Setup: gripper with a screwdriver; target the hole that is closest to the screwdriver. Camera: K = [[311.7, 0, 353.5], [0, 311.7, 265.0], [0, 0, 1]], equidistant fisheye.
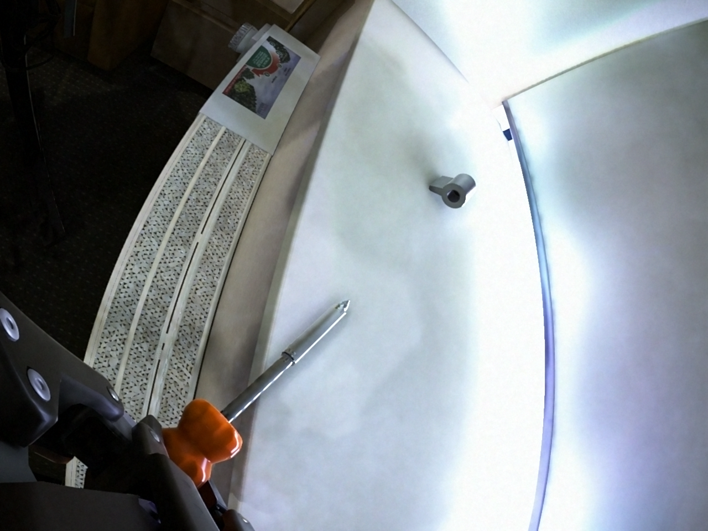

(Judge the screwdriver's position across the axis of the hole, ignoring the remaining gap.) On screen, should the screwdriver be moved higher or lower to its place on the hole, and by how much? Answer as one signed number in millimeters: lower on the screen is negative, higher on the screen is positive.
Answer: +6.4 mm
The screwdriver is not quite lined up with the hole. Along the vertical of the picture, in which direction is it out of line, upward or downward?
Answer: Downward
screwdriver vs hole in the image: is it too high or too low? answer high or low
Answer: low
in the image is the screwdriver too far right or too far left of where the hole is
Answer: too far left
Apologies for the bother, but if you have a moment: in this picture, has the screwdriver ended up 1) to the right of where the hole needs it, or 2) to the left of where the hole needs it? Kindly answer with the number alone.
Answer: 2
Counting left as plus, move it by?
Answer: -3.9 mm
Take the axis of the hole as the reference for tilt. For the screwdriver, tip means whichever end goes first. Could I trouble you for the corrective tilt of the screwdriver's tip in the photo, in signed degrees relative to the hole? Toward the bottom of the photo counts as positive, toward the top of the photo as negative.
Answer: -4.8°
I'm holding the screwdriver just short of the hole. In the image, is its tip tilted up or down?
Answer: Down
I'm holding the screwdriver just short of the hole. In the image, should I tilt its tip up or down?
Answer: Up
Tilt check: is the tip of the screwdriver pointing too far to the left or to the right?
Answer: left
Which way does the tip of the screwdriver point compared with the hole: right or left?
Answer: Left
